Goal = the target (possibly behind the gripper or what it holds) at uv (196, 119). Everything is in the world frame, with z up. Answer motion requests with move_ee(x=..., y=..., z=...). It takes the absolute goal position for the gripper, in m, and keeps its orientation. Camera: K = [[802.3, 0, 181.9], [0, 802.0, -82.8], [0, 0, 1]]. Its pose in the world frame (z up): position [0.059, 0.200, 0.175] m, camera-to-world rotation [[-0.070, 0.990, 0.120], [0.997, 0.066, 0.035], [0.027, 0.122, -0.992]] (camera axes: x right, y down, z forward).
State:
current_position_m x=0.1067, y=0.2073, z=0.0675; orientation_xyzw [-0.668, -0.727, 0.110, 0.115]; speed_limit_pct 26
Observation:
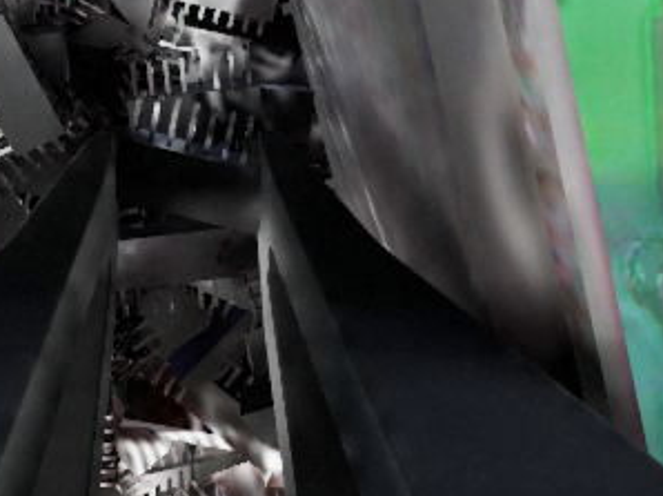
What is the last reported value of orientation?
[-0.668, -0.727, 0.110, 0.115]
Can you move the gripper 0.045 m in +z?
move_ee(x=0.1067, y=0.2073, z=0.1125)
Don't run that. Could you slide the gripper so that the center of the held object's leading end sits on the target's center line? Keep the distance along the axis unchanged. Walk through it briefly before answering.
Now at x=0.1067, y=0.2073, z=0.0675
Move by x=0.0001, y=0.0005, z=0.0000
x: 0.1067 + 0.0001 = 0.1068
y: 0.2073 + 0.0005 = 0.2078
z: 0.0675 + 0.0000 = 0.0675
=> move_ee(x=0.1068, y=0.2078, z=0.0675)
